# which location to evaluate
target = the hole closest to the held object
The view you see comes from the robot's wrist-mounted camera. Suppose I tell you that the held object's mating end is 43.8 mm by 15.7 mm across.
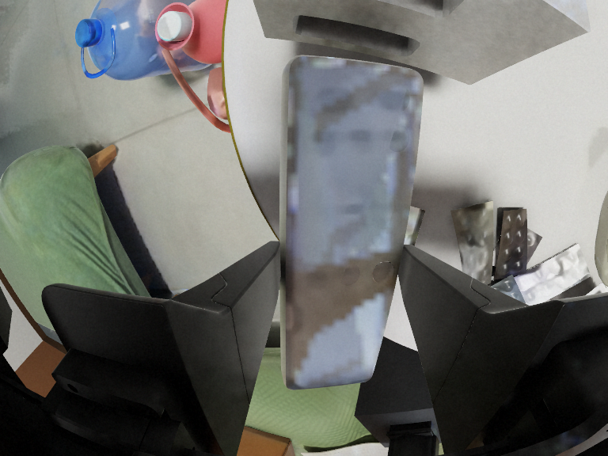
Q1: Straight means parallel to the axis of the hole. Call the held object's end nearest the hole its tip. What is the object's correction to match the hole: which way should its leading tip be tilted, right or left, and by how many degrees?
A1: Right, 6 degrees
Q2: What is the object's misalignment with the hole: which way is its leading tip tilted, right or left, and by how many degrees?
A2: Left, 6 degrees
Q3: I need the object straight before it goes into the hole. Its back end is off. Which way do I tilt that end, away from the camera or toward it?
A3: Toward the camera.
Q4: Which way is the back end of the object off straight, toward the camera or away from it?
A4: Away from the camera, by 13°.
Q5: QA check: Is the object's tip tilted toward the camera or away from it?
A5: The tip is tilted 13° toward the camera.
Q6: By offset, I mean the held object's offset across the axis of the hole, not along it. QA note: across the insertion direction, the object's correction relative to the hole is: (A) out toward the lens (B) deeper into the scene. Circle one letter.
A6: B
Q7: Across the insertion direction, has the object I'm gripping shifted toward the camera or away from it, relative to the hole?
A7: It has shifted toward the camera.
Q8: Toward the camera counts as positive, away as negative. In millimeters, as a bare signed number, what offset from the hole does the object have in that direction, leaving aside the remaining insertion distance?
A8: 10.3
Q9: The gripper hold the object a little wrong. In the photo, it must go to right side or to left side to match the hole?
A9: Left side
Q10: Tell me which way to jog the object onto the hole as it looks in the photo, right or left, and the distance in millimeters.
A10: Left, 1.3 millimeters
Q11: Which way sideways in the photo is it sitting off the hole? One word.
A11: right
